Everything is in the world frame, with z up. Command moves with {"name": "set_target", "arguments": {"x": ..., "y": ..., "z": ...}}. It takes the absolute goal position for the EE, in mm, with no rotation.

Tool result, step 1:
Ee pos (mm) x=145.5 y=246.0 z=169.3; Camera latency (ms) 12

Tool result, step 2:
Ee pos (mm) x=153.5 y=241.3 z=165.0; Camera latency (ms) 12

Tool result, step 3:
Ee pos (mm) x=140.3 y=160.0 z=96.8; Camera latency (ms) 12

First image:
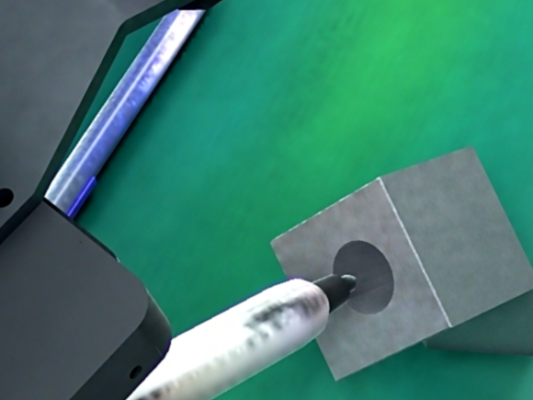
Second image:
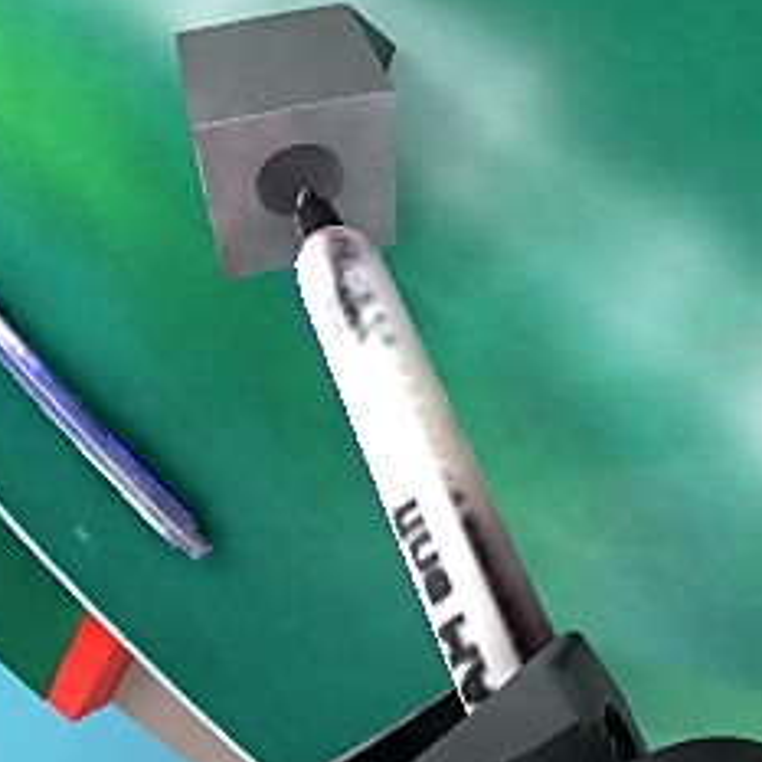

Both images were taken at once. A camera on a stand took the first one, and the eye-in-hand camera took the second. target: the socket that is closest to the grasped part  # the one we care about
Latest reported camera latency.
12 ms
